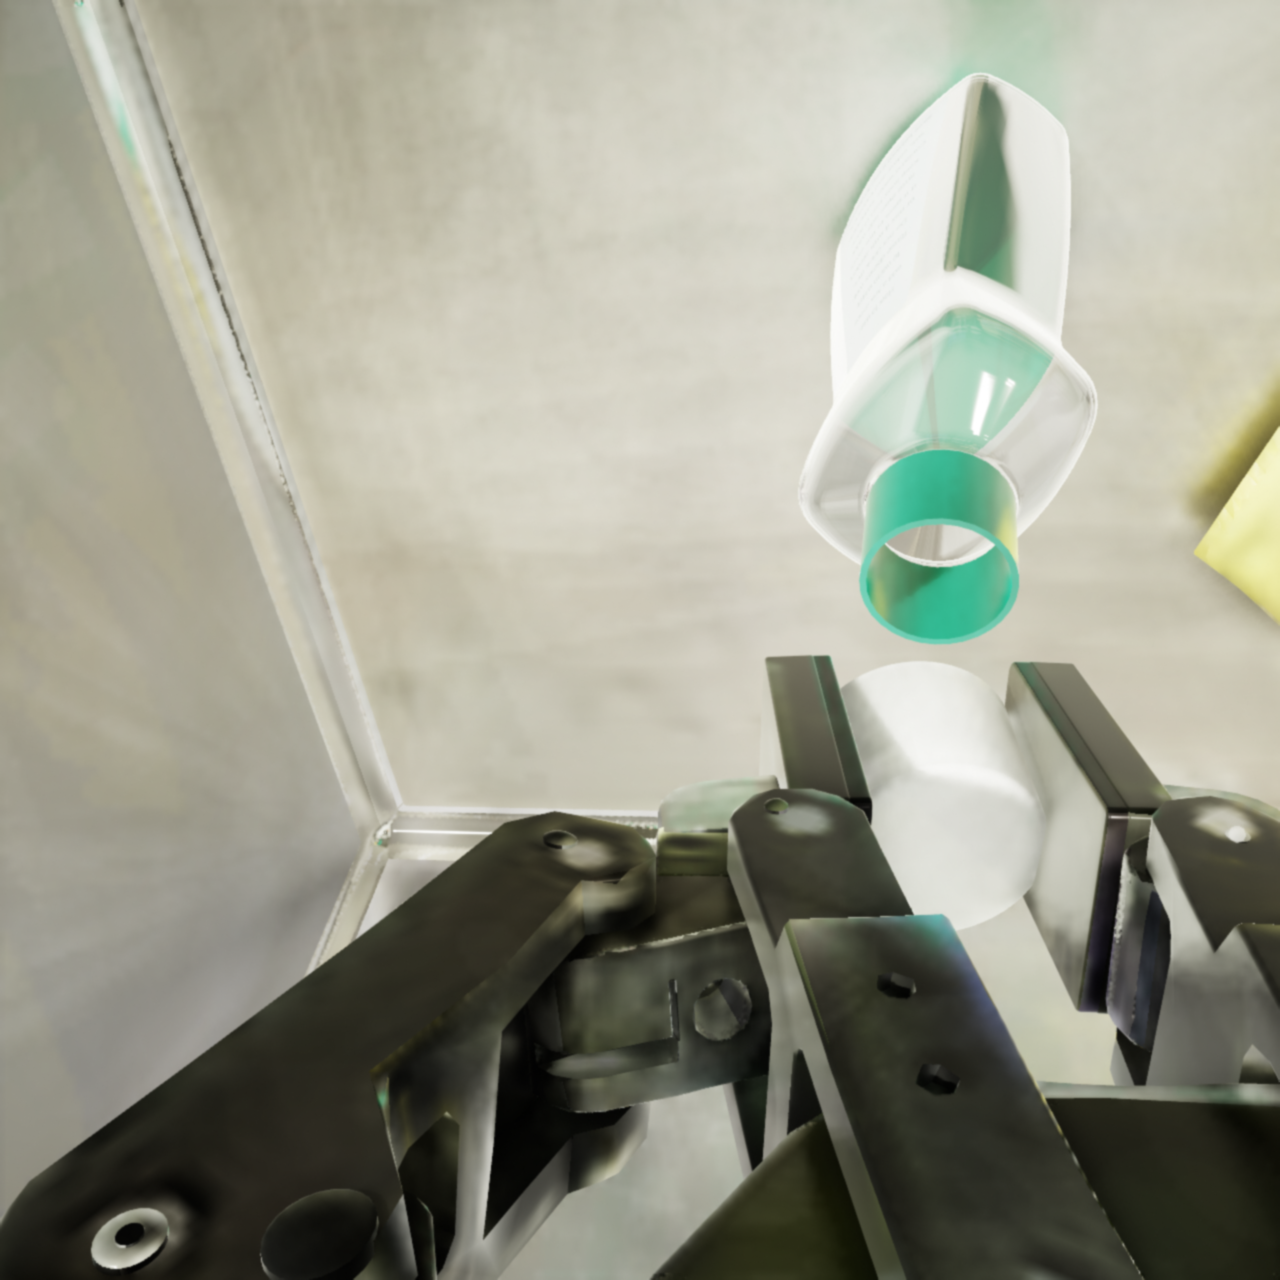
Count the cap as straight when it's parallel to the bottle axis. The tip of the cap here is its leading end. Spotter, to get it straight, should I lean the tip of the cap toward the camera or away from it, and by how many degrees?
Toward the camera, 6°
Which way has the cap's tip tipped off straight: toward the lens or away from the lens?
Away from the lens, by 6°.
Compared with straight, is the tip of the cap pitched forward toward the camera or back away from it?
The tip is pitched back away from the camera.
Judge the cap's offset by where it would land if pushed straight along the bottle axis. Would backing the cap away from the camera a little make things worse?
No
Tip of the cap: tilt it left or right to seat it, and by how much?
Right by 11°
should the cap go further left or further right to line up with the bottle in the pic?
further right
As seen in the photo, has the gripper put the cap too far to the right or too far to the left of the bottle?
It has put it too far to the left.
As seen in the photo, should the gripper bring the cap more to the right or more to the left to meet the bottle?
It should bring it more to the right.
